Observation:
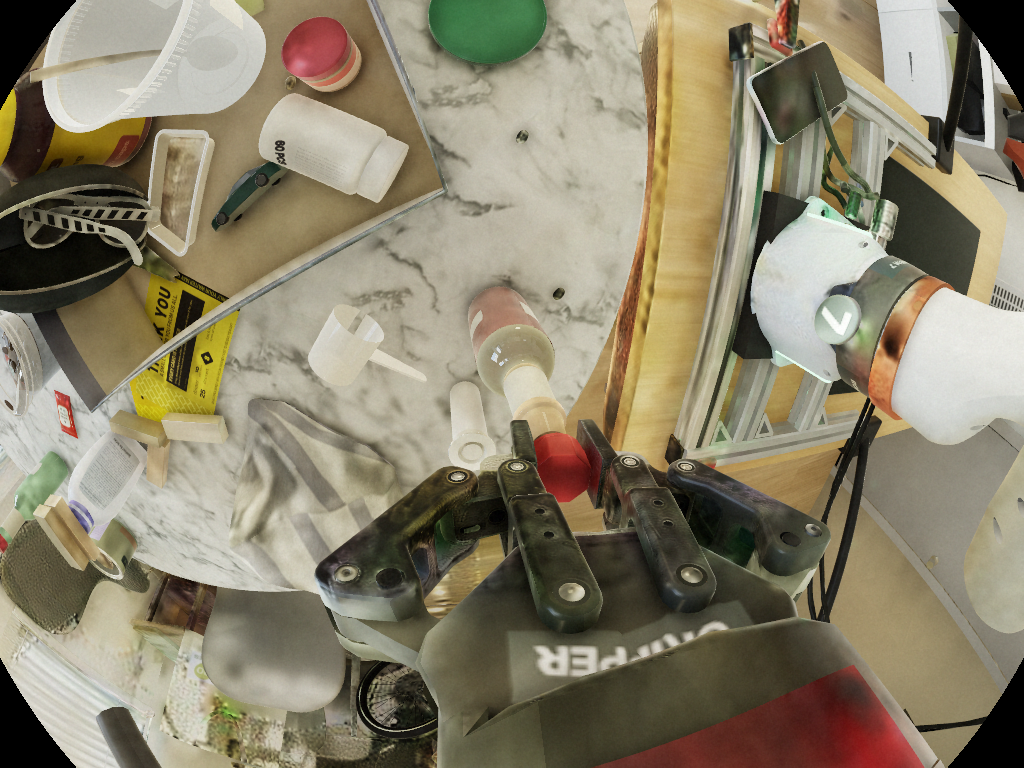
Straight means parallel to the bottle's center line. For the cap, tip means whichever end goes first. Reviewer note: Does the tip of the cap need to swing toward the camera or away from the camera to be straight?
The tip needs to swing 6° toward the camera.

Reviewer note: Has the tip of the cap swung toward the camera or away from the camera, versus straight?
The tip has swung 6° away from the camera.

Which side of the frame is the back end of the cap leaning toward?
Left

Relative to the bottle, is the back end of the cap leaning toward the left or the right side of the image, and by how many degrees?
Toward the left side, 3 degrees

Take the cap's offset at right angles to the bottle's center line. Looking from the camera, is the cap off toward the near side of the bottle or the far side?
Near side

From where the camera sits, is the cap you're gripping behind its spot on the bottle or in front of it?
In front
